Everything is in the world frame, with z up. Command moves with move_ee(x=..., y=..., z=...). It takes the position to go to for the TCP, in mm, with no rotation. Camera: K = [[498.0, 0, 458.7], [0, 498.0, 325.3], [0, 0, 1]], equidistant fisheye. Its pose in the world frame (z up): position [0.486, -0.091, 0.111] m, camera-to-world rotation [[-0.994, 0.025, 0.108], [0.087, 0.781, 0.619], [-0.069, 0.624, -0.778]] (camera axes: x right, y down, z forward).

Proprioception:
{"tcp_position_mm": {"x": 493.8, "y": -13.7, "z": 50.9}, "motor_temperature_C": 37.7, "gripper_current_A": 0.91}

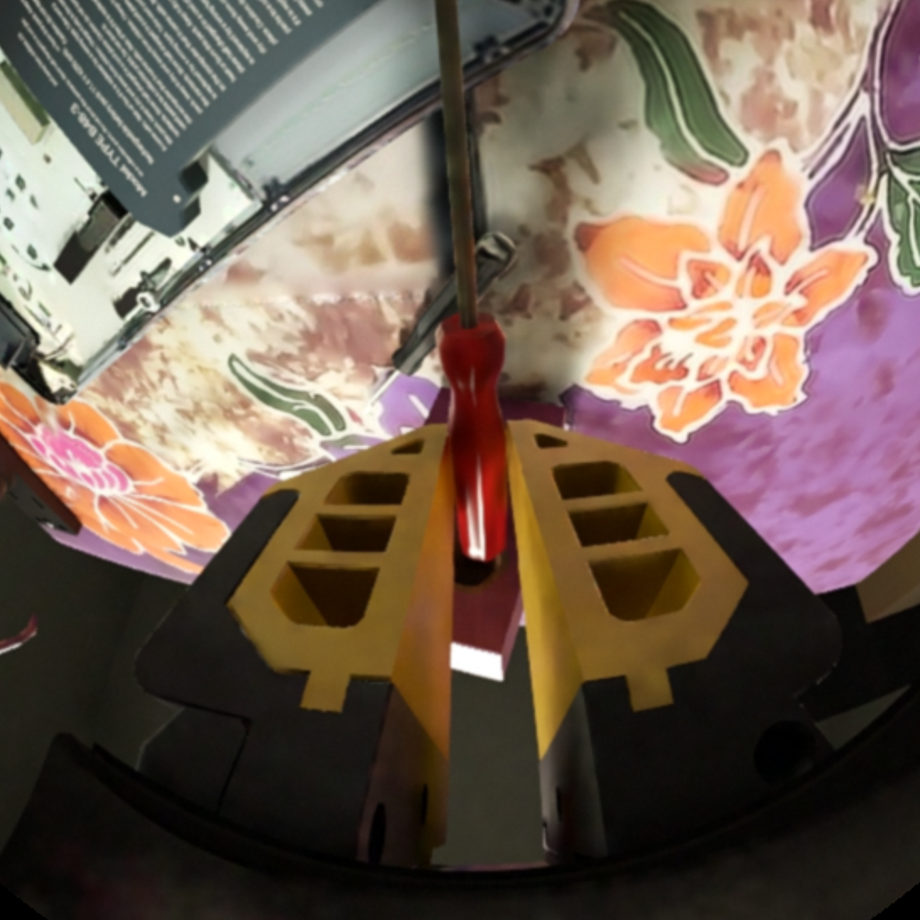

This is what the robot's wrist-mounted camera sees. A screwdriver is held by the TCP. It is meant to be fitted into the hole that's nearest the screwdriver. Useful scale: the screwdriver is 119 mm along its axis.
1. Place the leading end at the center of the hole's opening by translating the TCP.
move_ee(x=498.1, y=-5.4, z=48.9)

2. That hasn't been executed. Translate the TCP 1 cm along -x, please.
move_ee(x=483.8, y=-13.7, z=50.9)
